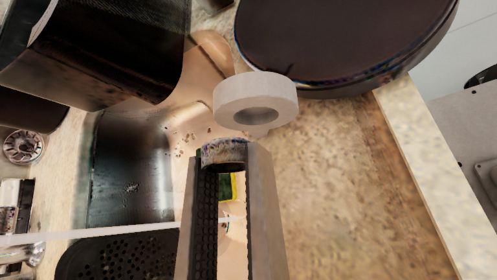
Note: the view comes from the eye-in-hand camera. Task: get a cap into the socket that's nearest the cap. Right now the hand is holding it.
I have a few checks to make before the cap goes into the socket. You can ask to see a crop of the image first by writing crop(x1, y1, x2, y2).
crop(100, 20, 310, 230)
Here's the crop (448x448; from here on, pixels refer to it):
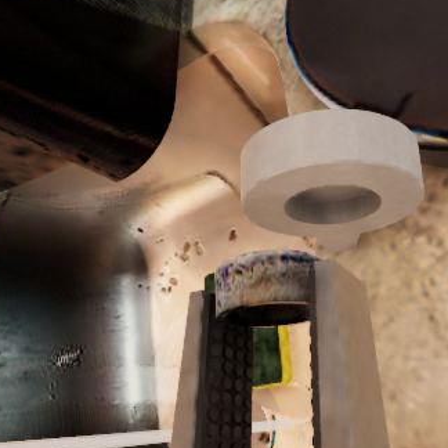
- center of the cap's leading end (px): x=270, y=265
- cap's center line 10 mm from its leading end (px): x=273, y=302
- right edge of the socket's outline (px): x=381, y=204
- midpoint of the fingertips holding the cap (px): x=277, y=297
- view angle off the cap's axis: 74°
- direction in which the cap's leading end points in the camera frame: [-0.09, -0.95, 0.29]
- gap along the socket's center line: 23.0 mm
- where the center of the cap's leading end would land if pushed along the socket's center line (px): x=268, y=187
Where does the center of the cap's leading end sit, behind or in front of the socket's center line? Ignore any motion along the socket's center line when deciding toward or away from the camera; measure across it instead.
in front
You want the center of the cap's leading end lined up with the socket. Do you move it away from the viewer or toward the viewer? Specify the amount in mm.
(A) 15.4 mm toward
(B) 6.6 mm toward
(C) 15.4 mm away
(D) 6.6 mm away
C
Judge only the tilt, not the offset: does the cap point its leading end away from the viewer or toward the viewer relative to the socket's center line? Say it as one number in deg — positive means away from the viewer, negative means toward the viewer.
-1
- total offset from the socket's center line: 24.3 mm
